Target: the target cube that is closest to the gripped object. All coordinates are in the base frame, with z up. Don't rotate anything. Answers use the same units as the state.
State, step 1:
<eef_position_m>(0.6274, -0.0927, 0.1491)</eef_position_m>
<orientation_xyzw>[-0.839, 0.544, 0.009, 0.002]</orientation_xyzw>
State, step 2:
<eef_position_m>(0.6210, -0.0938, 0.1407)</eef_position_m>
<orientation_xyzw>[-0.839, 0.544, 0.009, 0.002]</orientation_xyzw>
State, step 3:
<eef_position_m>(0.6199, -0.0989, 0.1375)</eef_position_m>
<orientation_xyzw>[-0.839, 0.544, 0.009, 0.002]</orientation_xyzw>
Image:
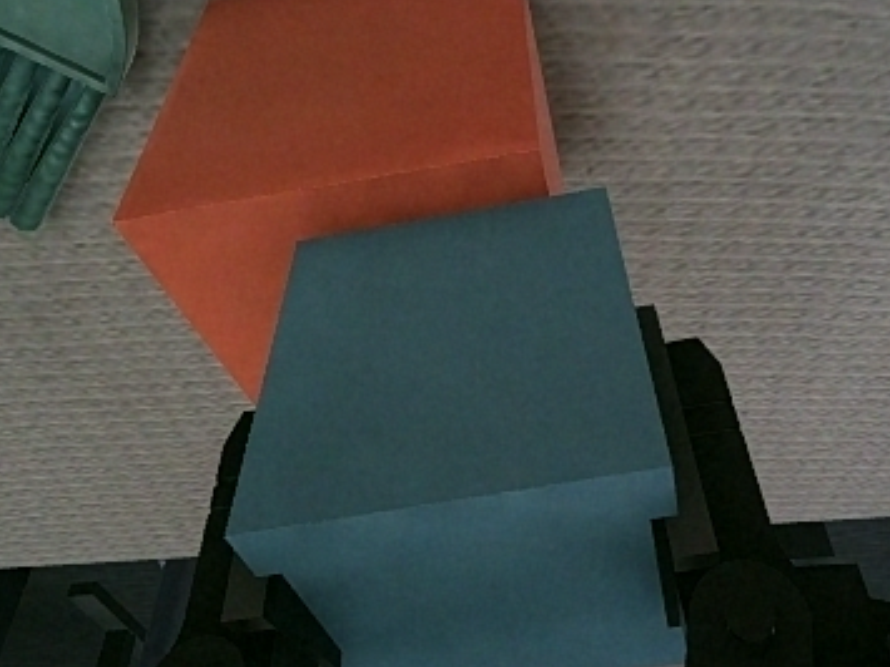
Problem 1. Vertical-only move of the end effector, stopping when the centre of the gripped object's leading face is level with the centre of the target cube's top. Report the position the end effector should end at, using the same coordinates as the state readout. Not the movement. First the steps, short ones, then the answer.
Now at (0.6199, -0.0989, 0.1375)
Move by (0.0000, 0.0000, -0.0057)
x: 0.6199 + 0.0000 = 0.6199
y: -0.0989 + 0.0000 = -0.0989
z: 0.1375 - 0.0057 = 0.1318
Answer: (0.6199, -0.0989, 0.1318)
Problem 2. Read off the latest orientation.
[-0.839, 0.544, 0.009, 0.002]
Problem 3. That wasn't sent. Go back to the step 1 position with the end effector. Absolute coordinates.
(0.6274, -0.0927, 0.1491)
